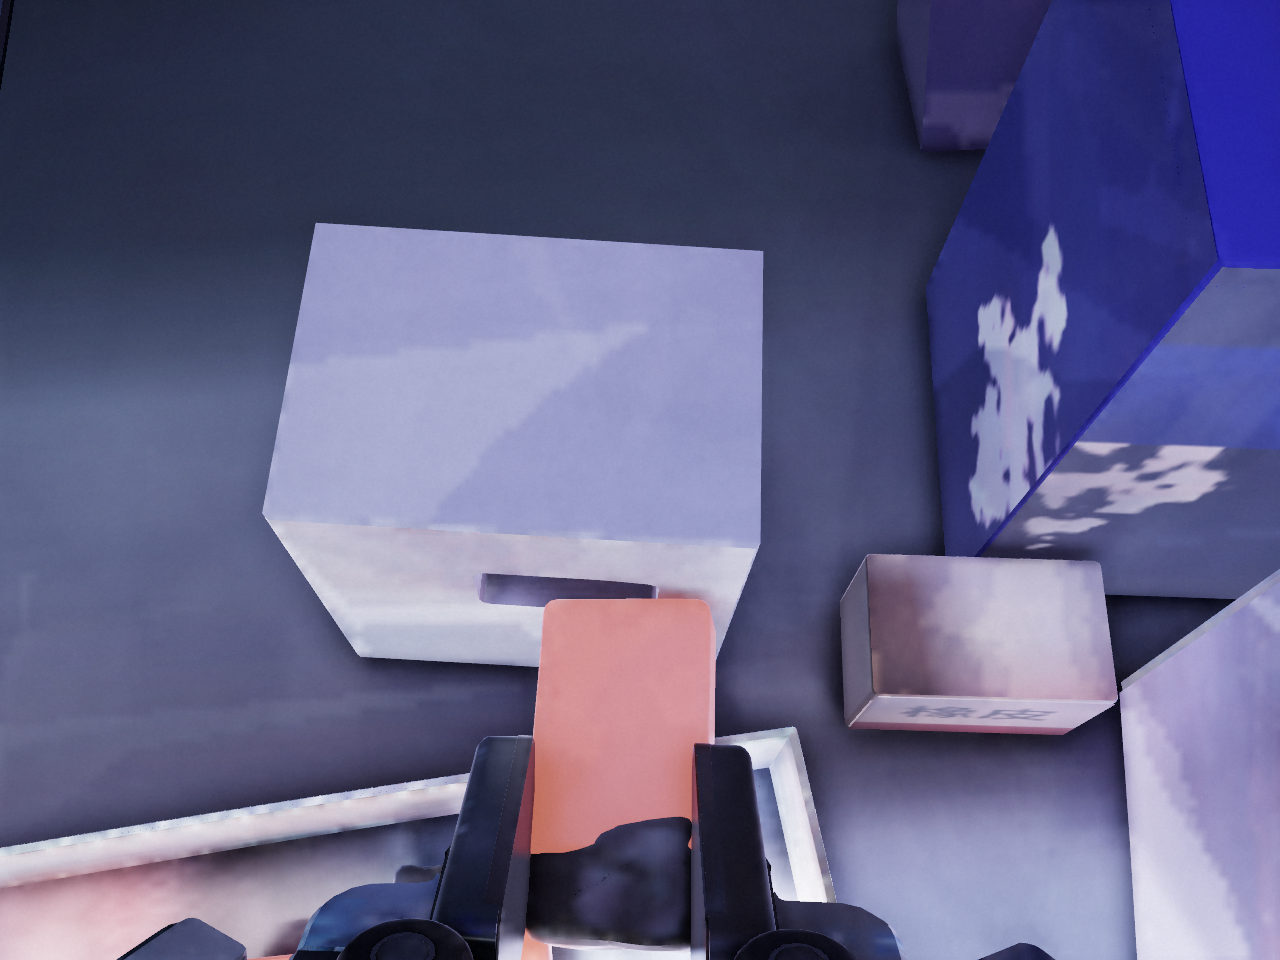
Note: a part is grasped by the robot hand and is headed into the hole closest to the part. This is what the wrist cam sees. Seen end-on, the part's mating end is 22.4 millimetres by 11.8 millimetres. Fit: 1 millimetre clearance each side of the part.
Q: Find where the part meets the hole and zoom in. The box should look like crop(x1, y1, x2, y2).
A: crop(320, 400, 880, 960)
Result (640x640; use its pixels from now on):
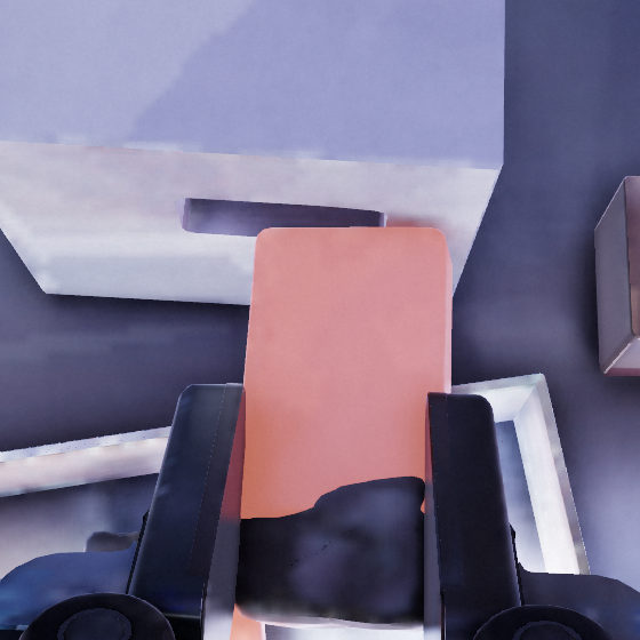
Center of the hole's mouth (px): [282, 221]
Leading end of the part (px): [355, 239]
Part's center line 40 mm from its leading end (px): [338, 594]
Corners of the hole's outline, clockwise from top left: [173, 197], [388, 209], [382, 244], [183, 233]
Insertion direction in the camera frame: [0.05, -0.92, 0.39]
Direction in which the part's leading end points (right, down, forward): [0.04, -0.89, 0.45]
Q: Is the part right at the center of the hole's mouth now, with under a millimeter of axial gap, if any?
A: Yes
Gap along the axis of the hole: 1.0 mm
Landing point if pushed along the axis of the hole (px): [356, 231]
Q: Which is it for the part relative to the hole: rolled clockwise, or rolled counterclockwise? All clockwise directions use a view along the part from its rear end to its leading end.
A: Counterclockwise
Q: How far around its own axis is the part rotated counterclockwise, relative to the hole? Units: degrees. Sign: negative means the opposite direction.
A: 10
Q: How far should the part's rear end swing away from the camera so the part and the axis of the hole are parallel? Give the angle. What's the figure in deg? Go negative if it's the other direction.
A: 4
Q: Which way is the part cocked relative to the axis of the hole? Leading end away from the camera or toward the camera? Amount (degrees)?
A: Away, 4°
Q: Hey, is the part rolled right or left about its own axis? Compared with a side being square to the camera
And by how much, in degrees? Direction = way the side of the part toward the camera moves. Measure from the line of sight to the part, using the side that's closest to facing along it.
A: Left, 9°
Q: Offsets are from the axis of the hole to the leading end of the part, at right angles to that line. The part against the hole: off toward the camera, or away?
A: away
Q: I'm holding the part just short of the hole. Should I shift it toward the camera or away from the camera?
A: I should shift it toward the camera.
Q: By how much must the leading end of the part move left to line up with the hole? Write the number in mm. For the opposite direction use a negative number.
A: 8.8
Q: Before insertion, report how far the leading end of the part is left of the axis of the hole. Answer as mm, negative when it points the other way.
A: -8.8
